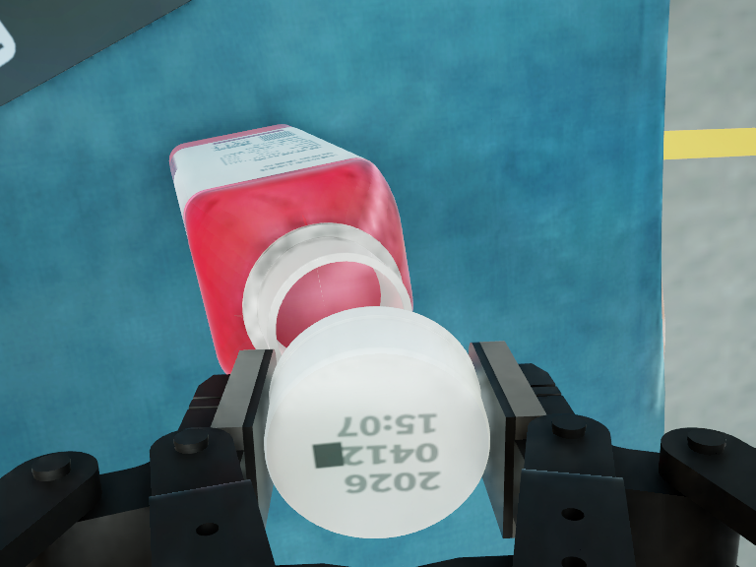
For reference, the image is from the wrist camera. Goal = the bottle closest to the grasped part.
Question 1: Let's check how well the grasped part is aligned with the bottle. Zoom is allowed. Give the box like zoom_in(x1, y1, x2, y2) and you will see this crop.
zoom_in(150, 130, 570, 550)
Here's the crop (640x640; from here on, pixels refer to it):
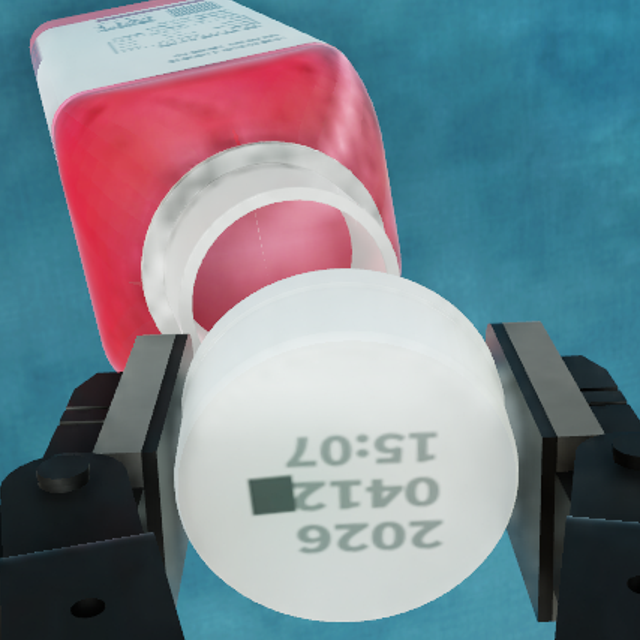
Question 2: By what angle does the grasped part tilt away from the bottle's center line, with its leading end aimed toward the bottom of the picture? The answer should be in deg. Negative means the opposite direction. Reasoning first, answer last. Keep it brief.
Leading end at (342,411)
10 mm back along its center line: (345,456)
If it were straight, that would be at (365,445)
The difference has a component of 10.3 px toward the bottom of the picture
At about 7.69 px/mm, that's 10.3 / 7.69 = 1.3 mm
Its rear end leans asin(1.3 / 10) = 7° that way, so its leading end points toward the top of the picture
Final answer: -7
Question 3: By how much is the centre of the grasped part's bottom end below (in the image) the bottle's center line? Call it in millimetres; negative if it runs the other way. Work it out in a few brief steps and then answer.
Leading end at (342,411), bottle at (292,298)
Gap along the axis ≈ 29.6 mm
Pushed straight on, it lands at (288,331)
Its miss has a component of 33.1 px toward the bottom of the picture
Scale that way ≈ 6.35 px/mm
Offset = 33.1 / 6.35 = 5.2 mm
Final answer: 5.2
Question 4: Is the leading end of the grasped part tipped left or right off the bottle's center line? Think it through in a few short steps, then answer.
Leading end at (342,411)
10 mm back along its center line: (345,456)
If it were straight, that would be at (365,445)
The difference has a component of 19.3 px left
At about 8.15 px/mm, that's 19.3 / 8.15 = 2.4 mm
Its rear end leans asin(2.4 / 10) = 14° that way, so its leading end points right
Final answer: right
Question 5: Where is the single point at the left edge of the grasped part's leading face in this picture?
(182,409)
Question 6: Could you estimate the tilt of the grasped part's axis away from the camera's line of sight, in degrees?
32
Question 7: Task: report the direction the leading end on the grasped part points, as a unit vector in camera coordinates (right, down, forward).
[-0.04, -0.40, 0.91]
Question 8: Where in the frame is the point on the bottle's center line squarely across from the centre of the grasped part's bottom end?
(348,372)
